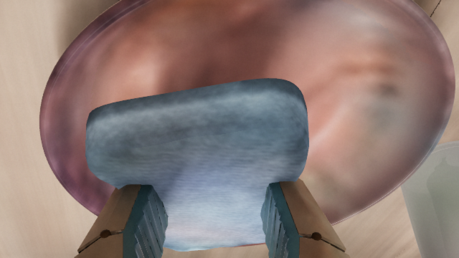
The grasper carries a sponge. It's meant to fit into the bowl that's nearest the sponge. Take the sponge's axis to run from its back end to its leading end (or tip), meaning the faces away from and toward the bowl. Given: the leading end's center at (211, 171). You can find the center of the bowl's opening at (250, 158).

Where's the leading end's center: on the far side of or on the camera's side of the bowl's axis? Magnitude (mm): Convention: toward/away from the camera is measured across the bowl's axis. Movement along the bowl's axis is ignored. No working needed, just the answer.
19 mm to the camera's side
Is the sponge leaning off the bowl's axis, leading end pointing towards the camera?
yes
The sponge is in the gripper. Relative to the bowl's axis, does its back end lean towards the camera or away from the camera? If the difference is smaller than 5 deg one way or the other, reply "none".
away
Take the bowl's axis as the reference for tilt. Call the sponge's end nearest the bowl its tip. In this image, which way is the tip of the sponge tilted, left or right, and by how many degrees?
Right, 2 degrees
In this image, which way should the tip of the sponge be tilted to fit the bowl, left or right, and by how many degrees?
Left, 2 degrees
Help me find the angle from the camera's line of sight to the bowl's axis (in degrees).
52
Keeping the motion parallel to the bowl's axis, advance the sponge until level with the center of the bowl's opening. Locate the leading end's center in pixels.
(209, 140)
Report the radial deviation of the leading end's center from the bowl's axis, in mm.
27
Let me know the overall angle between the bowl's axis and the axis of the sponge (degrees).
11
